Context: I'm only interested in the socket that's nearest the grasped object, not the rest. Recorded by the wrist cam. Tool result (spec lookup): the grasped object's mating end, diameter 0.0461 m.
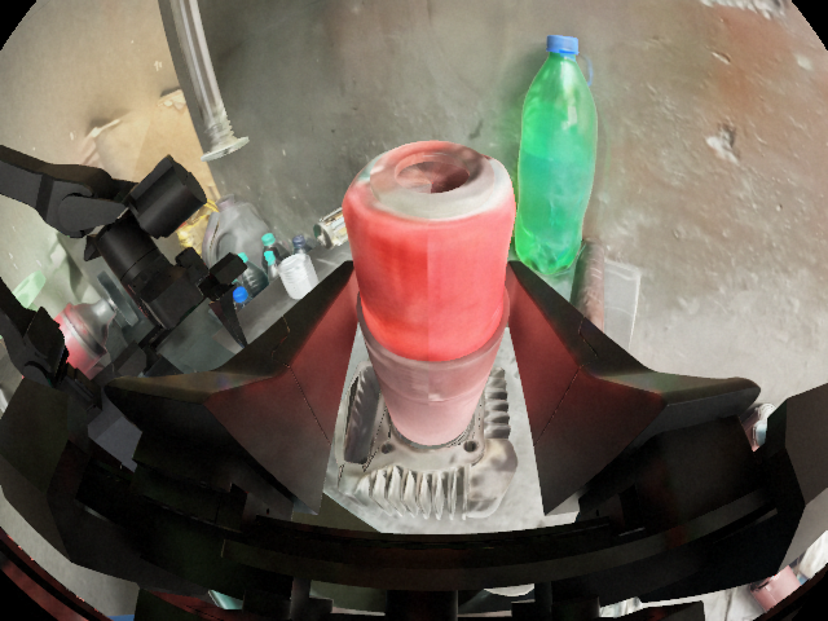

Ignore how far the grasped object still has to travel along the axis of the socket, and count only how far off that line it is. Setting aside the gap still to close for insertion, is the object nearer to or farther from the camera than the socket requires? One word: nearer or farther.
nearer

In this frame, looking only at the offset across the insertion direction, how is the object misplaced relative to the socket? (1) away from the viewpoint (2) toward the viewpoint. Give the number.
2

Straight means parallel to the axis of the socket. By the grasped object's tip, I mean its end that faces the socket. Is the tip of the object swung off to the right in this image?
No.

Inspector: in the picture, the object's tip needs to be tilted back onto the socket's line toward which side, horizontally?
Right

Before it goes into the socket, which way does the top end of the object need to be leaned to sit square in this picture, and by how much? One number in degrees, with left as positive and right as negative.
3°

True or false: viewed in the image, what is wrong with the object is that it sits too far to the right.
True

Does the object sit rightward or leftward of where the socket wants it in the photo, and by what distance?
Rightward, 1.8 mm

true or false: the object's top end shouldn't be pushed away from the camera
false
